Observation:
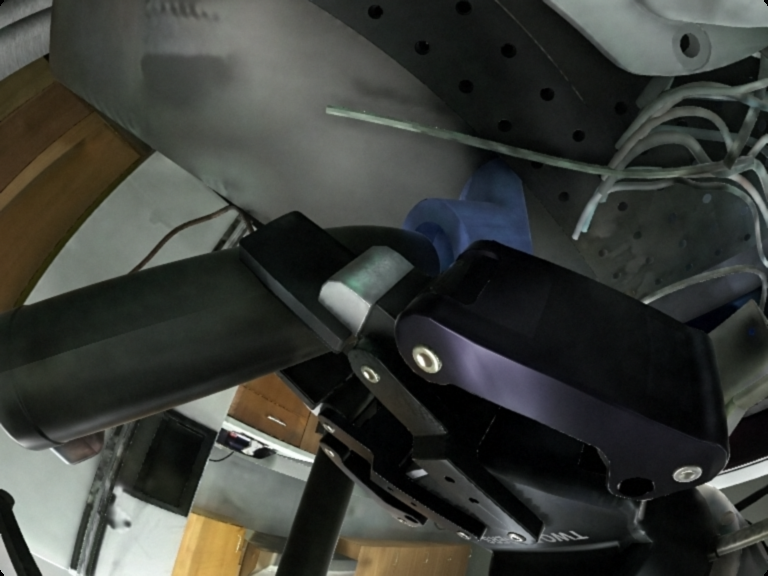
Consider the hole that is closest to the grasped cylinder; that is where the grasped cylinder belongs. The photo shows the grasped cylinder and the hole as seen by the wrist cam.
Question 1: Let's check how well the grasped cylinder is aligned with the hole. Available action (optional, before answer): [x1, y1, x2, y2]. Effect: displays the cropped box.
[90, 0, 530, 440]
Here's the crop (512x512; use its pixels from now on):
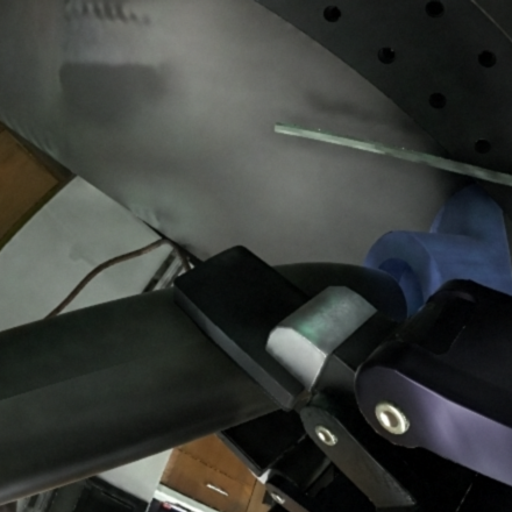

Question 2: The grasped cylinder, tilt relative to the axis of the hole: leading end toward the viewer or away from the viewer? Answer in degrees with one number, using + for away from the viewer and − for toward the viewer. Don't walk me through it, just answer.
8

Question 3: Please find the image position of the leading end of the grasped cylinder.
[384, 305]

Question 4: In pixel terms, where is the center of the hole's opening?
[393, 305]

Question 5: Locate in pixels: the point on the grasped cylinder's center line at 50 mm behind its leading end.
[246, 344]

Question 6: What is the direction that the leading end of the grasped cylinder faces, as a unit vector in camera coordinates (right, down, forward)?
[0.80, -0.25, 0.54]

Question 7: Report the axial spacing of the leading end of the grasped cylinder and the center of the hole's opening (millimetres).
3.8 mm

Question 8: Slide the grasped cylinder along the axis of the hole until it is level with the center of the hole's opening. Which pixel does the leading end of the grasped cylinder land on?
[393, 304]
